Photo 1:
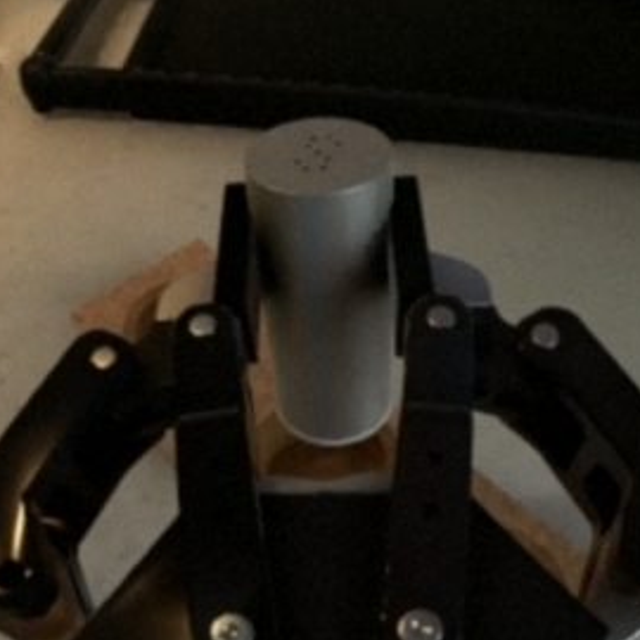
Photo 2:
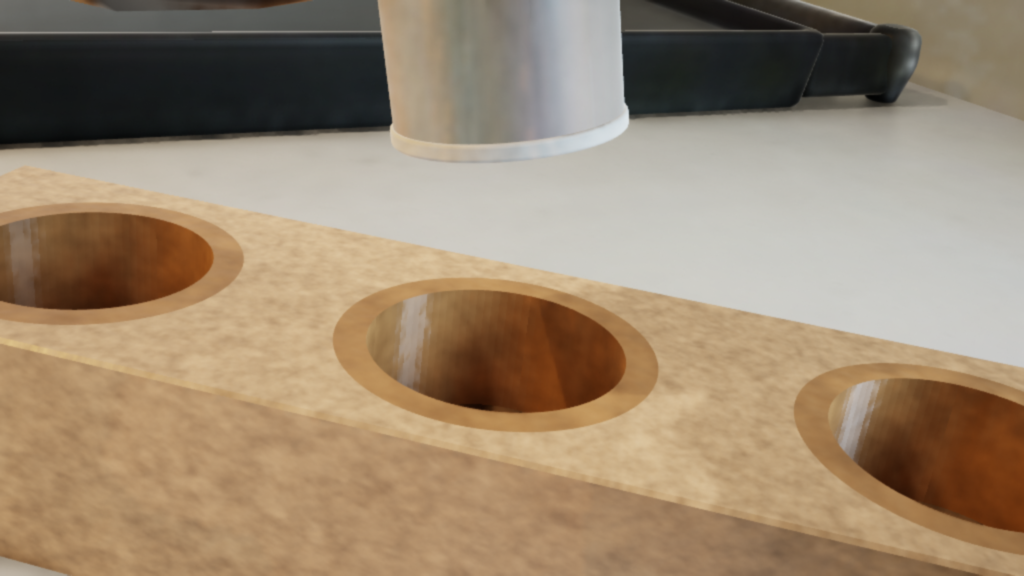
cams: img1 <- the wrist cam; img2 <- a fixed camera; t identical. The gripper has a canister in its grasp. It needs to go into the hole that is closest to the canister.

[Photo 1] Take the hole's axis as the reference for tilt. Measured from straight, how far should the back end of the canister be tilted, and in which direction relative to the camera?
7°, toward the camera

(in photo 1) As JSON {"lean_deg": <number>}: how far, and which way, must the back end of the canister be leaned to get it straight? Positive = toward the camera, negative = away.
{"lean_deg": 7}

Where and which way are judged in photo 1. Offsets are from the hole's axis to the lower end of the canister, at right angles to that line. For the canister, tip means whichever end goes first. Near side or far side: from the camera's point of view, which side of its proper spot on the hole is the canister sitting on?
Far side

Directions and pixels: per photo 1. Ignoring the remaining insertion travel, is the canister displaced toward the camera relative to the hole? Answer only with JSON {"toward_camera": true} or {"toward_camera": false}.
{"toward_camera": false}

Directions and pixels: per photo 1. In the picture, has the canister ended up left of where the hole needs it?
Yes

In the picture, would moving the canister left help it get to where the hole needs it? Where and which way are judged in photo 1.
No

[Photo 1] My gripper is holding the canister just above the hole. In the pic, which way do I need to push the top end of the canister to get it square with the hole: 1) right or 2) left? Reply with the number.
1
